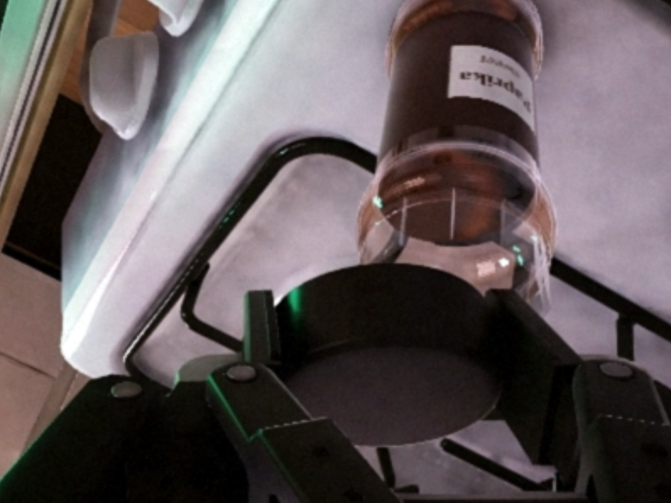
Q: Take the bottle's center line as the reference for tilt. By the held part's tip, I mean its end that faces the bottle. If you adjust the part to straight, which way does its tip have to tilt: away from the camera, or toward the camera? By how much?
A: Away from the camera, 5.9 degrees
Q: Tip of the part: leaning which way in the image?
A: Left
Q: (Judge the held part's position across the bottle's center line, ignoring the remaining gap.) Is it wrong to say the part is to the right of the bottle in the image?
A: Yes
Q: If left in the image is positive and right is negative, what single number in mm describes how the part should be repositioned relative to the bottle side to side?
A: -15.6 mm
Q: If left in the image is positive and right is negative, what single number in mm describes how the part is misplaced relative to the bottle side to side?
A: +15.6 mm
